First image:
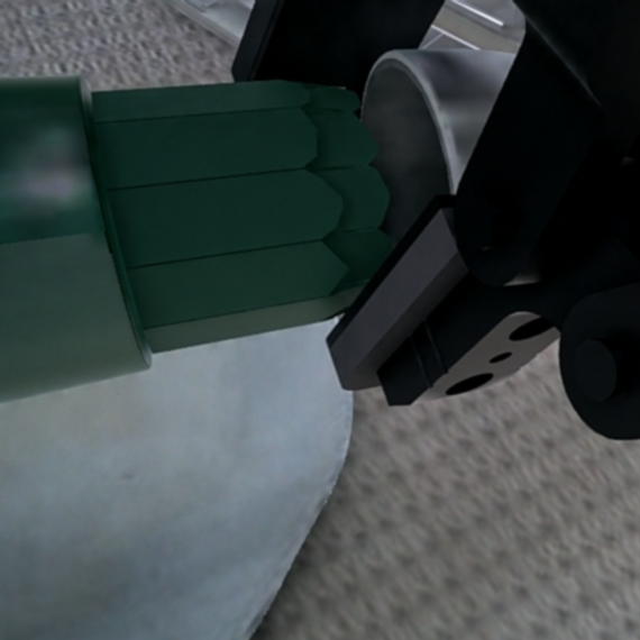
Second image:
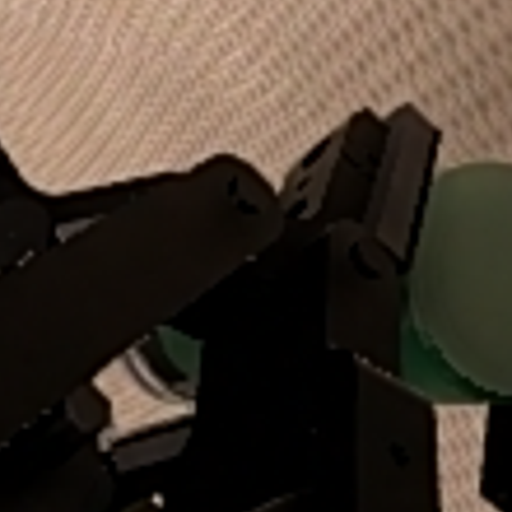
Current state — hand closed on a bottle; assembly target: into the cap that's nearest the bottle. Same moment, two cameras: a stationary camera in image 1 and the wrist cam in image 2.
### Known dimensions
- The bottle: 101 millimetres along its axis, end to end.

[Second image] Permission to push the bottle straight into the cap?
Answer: Not yet. Swing the bottle's rear end 3° up in the image and 5° closer to the camera, pivoting on its leading end. Then push it straight in.
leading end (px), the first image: x=366, y=195
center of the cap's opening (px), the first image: x=404, y=189
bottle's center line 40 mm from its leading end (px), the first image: x=39, y=237
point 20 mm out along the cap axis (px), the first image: x=262, y=208
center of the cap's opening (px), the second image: x=208, y=319
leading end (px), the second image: x=218, y=316
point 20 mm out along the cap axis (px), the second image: x=240, y=310
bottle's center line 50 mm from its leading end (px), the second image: x=335, y=301
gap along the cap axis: 0.57 cm
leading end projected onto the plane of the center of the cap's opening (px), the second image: x=209, y=319
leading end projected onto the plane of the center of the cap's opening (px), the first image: x=404, y=190
